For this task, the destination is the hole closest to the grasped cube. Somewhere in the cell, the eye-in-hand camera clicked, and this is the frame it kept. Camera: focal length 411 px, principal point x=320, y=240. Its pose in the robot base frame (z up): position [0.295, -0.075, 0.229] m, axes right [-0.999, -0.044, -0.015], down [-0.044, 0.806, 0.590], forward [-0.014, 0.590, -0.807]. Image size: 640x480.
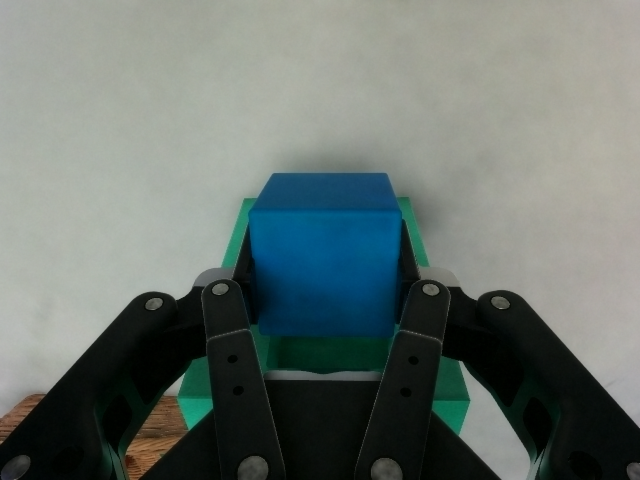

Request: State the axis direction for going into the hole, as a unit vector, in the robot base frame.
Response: [-0.06, 1.00, 0.00]
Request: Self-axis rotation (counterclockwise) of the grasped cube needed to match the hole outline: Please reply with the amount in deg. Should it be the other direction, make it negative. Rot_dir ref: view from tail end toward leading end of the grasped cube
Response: 2
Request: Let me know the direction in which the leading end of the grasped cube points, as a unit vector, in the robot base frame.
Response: [-0.06, 0.97, 0.21]
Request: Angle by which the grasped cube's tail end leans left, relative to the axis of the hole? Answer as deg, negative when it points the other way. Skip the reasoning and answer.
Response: 0
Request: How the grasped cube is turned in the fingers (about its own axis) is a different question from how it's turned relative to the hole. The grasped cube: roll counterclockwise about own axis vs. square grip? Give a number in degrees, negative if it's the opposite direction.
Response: -1
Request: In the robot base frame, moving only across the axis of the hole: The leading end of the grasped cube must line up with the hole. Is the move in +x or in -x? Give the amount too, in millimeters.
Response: 2.4 mm -x
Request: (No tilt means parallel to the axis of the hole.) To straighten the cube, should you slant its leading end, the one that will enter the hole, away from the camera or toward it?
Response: away
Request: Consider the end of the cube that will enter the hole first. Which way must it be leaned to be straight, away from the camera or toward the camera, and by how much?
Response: Away from the camera, 12°
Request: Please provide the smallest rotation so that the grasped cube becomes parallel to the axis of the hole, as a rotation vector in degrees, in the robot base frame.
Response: [-12, -1, 0]
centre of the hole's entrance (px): x=333, y=317
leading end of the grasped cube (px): x=328, y=302
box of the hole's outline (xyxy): [265, 277, 403, 368]
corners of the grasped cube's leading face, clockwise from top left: x=278, y=273, x=382, y=274, x=394, y=339, x=258, y=337
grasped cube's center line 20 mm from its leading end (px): x=327, y=259
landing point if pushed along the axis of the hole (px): x=328, y=317
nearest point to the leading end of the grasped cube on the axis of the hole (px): x=333, y=302
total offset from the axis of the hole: 2.4 mm
